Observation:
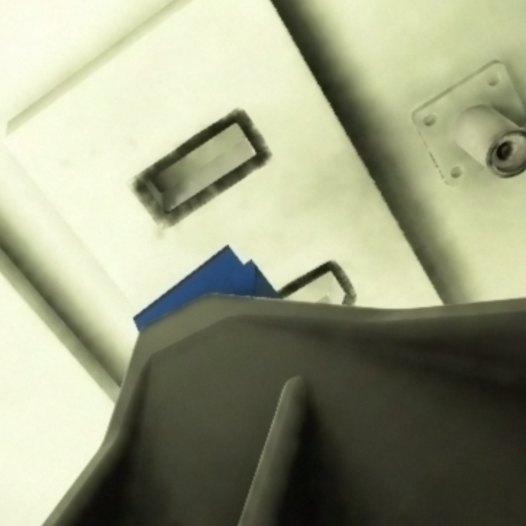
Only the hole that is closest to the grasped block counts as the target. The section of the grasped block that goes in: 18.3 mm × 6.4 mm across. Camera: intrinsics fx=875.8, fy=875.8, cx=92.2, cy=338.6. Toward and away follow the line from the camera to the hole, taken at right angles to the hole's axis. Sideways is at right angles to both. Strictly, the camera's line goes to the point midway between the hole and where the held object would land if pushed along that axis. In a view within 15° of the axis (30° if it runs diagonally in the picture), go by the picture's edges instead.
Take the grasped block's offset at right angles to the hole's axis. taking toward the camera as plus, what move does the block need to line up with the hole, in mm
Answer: +7 mm
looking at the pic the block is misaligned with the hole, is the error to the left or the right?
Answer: to the left
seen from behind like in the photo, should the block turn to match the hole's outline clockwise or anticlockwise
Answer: clockwise
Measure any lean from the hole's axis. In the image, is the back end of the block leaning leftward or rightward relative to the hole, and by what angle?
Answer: Rightward, 7°
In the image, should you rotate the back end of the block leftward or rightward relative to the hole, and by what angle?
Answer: Leftward, 7°
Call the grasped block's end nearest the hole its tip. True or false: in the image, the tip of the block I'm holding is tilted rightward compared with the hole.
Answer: False
